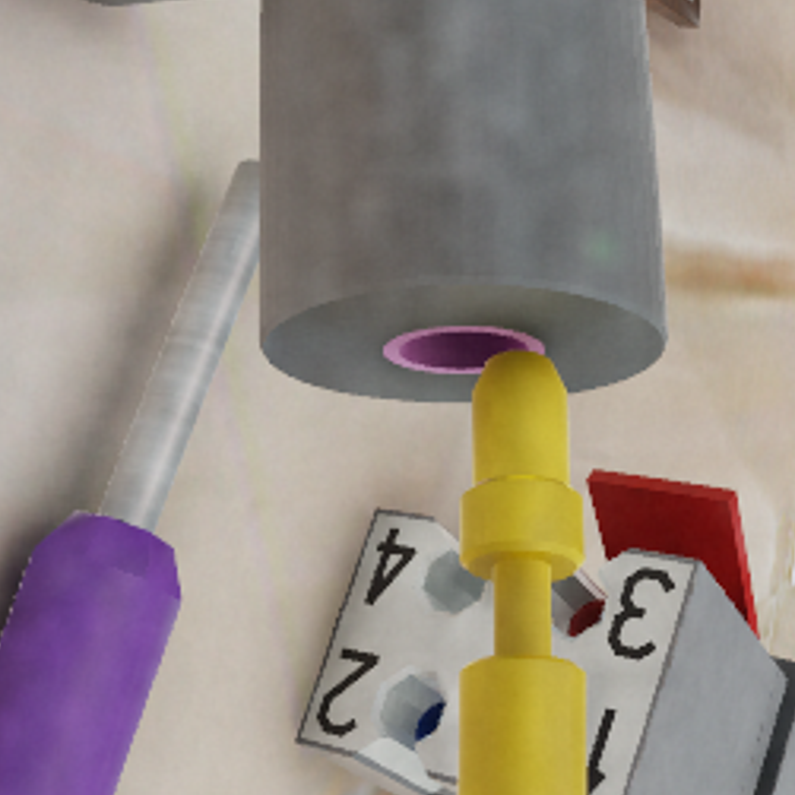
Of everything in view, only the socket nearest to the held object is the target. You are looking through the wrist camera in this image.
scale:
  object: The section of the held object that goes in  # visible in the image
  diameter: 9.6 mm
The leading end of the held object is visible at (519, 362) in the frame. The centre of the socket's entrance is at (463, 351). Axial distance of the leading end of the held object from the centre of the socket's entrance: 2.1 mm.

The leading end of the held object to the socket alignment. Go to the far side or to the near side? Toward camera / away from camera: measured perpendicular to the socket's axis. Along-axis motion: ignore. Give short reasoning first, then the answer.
Leading end at (519, 362), socket at (463, 351)
Gap along the axis ≈ 2.1 mm
Pushed straight in, it lands at (518, 338)
Its miss has a component of 12.6 px to the near side
Scale that way ≈ 3.66 px/mm
Offset = 12.6 / 3.66 = 3.4 mm
So: Far side
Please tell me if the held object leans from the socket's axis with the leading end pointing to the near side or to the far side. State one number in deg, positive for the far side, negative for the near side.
9
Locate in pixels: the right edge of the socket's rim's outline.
(529, 350)
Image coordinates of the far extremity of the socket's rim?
(465, 369)
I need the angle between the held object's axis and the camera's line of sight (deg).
64°
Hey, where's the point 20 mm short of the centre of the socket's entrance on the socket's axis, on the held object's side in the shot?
(468, 587)
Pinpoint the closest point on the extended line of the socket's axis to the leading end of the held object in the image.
(464, 375)
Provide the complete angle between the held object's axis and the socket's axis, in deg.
9°
